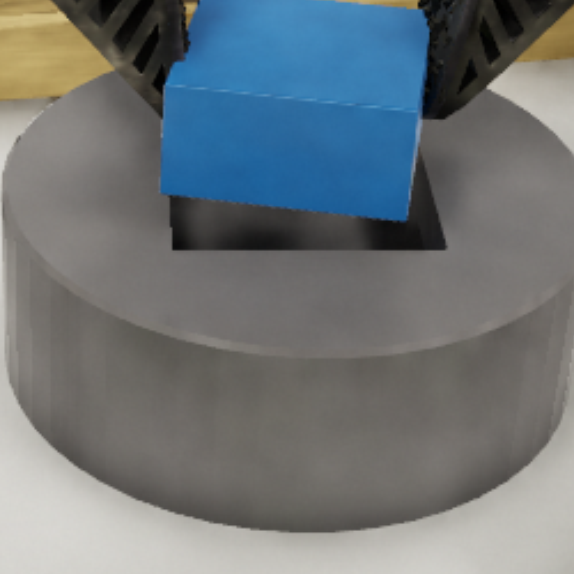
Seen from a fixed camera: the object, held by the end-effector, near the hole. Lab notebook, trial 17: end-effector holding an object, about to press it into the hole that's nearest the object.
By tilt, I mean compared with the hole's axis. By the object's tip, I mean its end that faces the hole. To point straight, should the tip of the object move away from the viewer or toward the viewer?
away
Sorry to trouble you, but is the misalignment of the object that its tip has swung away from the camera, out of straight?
No
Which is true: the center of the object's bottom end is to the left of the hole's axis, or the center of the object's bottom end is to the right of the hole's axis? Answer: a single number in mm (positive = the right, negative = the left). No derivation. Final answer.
0
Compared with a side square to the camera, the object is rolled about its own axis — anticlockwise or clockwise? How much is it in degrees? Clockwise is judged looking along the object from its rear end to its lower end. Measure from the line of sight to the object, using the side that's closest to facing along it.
Clockwise, 5°
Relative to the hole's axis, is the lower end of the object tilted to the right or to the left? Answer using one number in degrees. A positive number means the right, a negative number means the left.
0
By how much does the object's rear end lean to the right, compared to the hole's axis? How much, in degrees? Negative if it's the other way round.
0
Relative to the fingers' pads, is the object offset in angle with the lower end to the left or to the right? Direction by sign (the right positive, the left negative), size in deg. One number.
0
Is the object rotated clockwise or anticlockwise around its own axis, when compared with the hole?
Clockwise
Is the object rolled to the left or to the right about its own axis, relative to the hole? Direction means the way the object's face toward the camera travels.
Left
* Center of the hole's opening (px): x=298, y=178
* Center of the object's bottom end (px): x=296, y=154
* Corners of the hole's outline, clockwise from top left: x=162, y=114, x=410, y=114, x=448, y=250, x=172, y=250
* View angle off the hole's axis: 59°
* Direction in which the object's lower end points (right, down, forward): [-0.03, 0.85, 0.53]
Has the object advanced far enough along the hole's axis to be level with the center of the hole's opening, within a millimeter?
No
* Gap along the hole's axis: 4 mm
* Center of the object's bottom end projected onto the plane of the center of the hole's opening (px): x=294, y=186
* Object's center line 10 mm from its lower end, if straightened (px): x=302, y=66
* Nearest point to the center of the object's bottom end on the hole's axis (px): x=300, y=146
